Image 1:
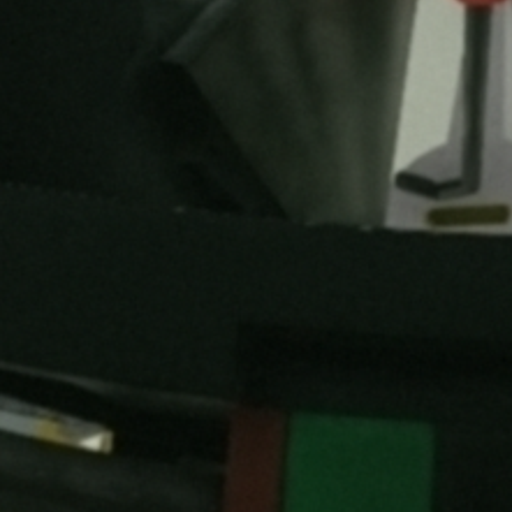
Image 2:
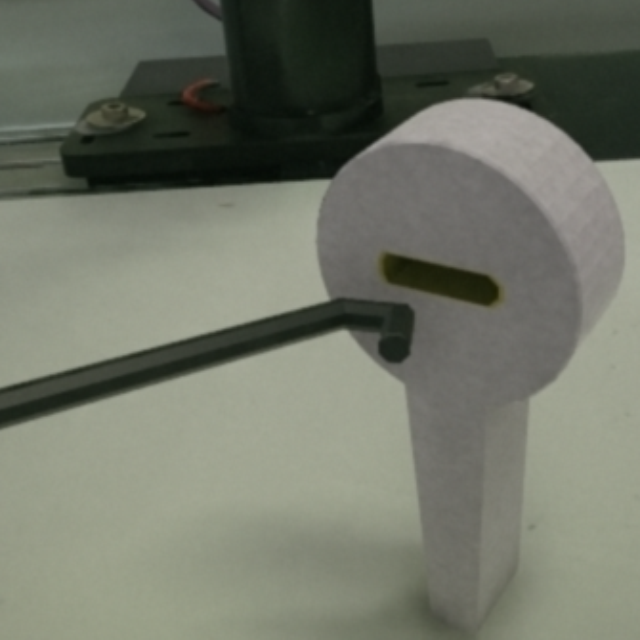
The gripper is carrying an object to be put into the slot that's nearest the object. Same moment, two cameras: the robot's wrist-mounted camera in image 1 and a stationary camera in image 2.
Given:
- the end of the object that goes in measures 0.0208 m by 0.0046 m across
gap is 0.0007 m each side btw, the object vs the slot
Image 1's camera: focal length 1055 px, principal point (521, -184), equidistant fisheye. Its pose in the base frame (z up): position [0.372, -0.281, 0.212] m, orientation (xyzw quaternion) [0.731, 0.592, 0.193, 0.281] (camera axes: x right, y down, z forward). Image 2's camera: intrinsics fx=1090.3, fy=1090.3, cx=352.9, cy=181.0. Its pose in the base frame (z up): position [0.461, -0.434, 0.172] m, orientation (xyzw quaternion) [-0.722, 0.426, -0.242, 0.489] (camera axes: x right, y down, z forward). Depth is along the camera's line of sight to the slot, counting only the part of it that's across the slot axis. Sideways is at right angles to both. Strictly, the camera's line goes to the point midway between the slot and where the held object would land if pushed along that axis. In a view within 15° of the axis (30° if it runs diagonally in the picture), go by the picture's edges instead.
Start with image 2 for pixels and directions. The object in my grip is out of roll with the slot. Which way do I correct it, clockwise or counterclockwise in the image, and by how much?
Clockwise, by 5°.
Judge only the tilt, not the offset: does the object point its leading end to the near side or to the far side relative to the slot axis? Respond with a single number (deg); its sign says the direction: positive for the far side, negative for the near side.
-2
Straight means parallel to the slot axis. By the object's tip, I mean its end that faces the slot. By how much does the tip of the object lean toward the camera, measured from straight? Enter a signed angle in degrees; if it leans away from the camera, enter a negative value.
2°
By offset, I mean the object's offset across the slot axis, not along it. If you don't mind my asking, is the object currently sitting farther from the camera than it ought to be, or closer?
closer
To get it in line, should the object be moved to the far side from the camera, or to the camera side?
To the far side from the camera, 3 mm.
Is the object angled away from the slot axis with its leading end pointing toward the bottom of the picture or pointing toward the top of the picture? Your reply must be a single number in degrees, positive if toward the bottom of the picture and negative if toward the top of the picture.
20
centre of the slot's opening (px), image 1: (467, 216)
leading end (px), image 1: (439, 194)
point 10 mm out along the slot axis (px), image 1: (456, 197)
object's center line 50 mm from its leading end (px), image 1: (435, 119)
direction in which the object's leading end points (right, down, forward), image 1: [-0.06, 0.62, 0.78]
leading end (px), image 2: (410, 315)
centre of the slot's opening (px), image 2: (439, 279)
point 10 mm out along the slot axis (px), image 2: (411, 307)
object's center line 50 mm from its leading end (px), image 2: (132, 397)
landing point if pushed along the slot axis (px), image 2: (453, 272)
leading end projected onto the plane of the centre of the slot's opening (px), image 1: (456, 223)
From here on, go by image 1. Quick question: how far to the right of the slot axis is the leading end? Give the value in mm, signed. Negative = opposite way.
-4
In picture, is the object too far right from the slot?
No
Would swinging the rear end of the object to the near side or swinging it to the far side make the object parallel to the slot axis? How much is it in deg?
far side, 18°
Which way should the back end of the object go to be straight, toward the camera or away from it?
Away from the camera, by 18°.
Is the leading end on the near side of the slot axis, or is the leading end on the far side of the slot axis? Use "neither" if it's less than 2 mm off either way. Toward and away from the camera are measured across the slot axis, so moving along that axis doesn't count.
neither
